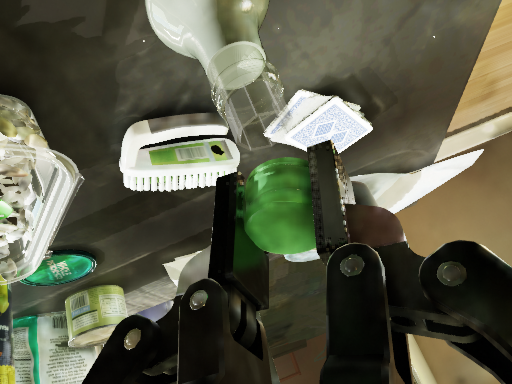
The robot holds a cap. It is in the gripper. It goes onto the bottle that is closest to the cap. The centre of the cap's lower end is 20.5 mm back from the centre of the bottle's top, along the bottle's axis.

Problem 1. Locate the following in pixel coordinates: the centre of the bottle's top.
x=264, y=131

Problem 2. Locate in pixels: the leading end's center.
x=286, y=186

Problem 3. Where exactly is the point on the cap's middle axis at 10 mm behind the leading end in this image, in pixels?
x=287, y=211

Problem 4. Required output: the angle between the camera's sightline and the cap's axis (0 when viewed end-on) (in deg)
47

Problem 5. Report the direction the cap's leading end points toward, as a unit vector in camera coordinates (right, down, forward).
[0.01, -0.75, 0.67]

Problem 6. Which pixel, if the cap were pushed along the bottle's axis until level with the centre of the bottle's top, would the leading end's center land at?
x=264, y=135

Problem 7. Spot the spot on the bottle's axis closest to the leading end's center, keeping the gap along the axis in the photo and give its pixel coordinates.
x=286, y=182

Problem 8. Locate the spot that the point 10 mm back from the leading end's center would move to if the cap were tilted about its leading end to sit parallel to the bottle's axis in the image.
x=298, y=213

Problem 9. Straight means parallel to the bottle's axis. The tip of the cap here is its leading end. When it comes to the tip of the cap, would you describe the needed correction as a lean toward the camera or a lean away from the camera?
Toward

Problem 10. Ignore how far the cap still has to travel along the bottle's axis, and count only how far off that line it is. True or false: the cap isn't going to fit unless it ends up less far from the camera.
True

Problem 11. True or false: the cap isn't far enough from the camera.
False
